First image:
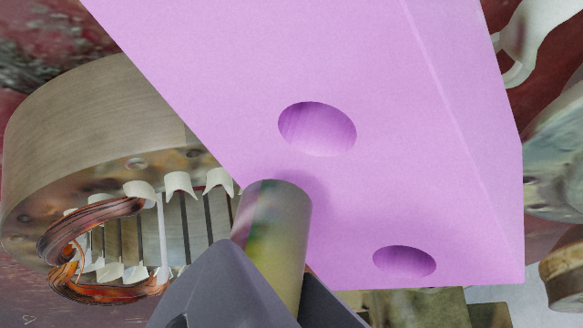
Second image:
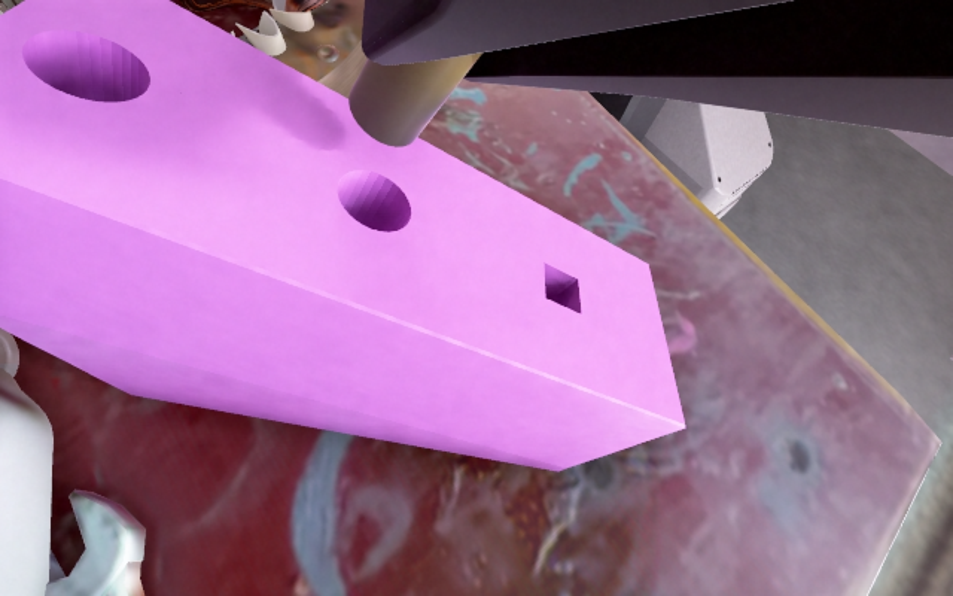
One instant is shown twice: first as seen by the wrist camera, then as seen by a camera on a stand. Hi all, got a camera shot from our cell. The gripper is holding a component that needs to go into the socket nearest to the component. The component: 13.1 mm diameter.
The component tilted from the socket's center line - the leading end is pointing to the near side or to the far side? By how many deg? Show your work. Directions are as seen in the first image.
If it were straight, the component would be seen about 57° from end-on
It's seen about 49° from end-on
Its back end leans 57 - 49 = 8° to the near side, so its leading end points to the far side
Final answer: far side, 8°
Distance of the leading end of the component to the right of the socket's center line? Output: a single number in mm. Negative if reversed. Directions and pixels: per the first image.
-3.3
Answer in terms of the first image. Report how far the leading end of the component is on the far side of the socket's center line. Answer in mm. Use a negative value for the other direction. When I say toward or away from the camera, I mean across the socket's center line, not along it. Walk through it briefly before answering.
The first image: leading end at (276, 204), socket at (316, 130)
The second image: leading end at (384, 115), socket at (375, 200)
Let g be the gap along the axis, d the offset away from the first image's camera, and s the offset to the right in the first image
s ≈ -3.3 mm
In the first image it looks 14.5 mm out along the axis: 0.75 g + 0.66 d + 0.01 s = 14.5
In the second image it looks -5.9 mm across the axis (right is positive): -0.88 d - 0.48 s = -5.9
Solving: g = 11.9 mm, d = 8.5 mm
Final answer: 8.5
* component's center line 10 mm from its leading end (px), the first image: (267, 248)
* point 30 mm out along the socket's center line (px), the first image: (276, 277)
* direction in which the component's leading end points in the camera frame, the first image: [0.14, -0.69, 0.71]
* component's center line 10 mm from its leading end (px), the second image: (411, 74)
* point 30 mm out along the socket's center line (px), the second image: (454, 64)
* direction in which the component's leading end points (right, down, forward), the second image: [-0.57, 0.35, 0.74]
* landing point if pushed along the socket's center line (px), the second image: (361, 162)
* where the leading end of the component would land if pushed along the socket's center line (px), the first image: (291, 153)
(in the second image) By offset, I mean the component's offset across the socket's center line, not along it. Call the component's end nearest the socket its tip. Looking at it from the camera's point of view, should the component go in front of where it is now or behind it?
front
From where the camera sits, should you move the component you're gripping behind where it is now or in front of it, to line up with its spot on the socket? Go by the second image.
In front
